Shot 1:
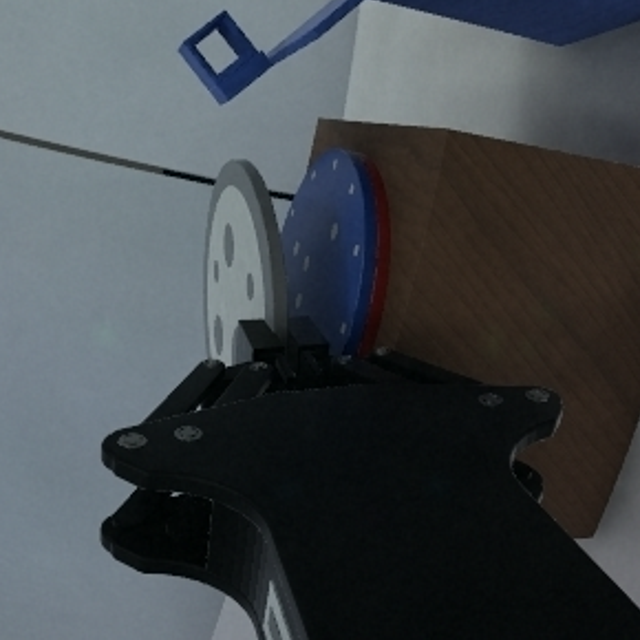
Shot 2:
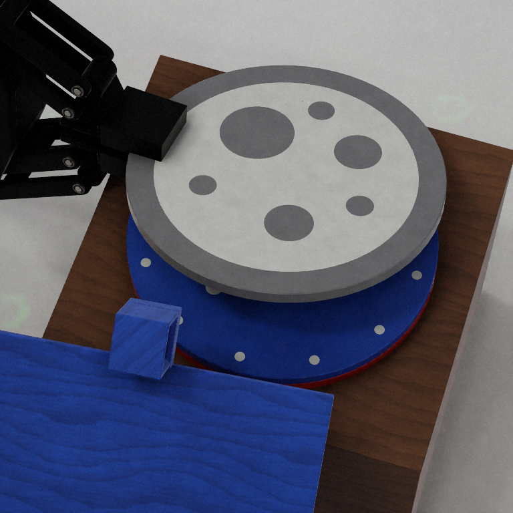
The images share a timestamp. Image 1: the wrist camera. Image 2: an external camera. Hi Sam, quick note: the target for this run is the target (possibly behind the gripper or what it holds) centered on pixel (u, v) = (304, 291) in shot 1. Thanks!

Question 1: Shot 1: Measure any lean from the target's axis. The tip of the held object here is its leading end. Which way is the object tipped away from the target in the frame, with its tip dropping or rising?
rising

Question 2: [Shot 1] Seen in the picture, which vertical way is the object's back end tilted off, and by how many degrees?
Down, 13°

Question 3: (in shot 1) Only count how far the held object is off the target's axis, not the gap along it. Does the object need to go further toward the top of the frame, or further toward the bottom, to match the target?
Further toward the top

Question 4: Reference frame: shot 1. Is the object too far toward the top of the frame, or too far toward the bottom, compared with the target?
Too far toward the bottom

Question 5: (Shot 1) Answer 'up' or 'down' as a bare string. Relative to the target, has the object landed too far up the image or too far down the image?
down
